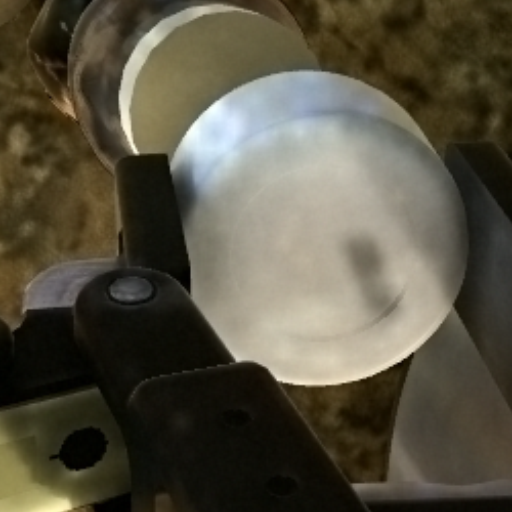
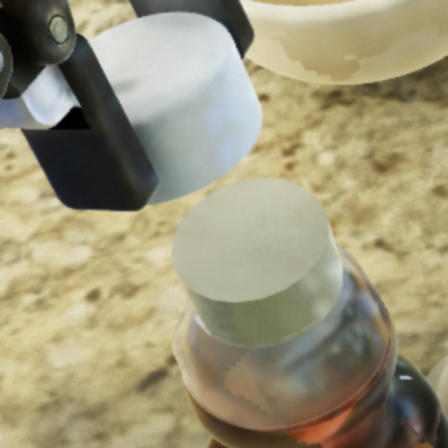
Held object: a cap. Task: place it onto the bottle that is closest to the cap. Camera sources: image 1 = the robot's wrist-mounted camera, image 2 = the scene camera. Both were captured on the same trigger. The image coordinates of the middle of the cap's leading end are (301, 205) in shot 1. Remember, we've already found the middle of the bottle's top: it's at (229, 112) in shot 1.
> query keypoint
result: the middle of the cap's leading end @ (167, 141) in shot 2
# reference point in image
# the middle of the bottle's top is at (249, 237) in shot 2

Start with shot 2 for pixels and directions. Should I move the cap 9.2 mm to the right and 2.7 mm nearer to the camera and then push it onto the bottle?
No. Tilt the cap's rear end 9° nearer to the camera, pivoting on its leading end. Then make that move, and guide it straight on.
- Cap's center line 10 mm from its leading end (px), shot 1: (312, 229)
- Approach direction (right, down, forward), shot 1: [-0.12, -0.13, 0.99]
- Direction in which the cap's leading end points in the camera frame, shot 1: [-0.02, -0.24, 0.97]
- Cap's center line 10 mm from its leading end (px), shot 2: (152, 103)
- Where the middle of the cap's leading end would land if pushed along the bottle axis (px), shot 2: (206, 244)
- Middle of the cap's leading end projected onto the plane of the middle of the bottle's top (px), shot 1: (252, 161)
